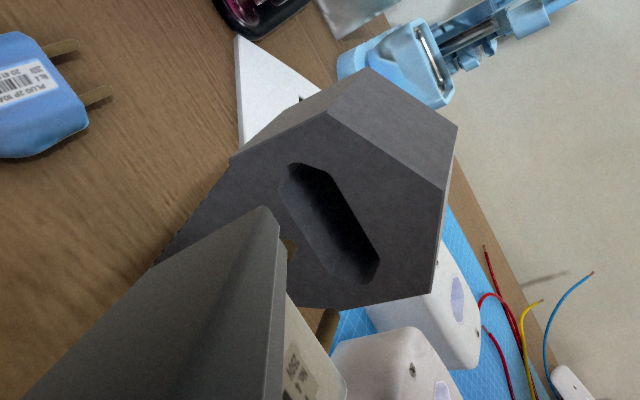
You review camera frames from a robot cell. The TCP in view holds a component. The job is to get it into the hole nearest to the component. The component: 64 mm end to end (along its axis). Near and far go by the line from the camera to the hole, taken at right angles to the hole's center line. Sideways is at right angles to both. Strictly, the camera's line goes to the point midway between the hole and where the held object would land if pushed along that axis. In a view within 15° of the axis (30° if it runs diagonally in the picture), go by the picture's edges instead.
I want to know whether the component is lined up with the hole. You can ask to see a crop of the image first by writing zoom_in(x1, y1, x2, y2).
zoom_in(220, 90, 500, 370)
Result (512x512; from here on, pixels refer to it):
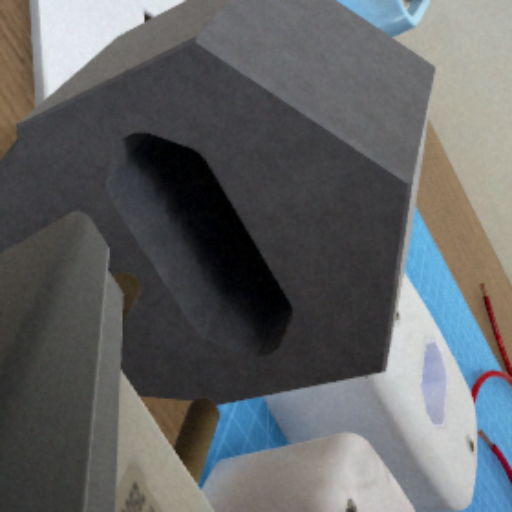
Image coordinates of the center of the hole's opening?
[199, 251]
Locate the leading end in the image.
[168, 344]
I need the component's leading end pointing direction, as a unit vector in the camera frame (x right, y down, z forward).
[0.25, -0.42, 0.87]
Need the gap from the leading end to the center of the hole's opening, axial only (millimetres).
18
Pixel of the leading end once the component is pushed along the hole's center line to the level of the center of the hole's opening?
[213, 258]
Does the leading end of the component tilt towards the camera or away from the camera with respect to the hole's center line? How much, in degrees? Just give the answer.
7.8 deg away
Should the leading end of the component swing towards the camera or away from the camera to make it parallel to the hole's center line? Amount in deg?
7.8 deg towards
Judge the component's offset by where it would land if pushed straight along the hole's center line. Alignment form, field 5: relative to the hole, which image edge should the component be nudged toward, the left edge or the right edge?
Left edge
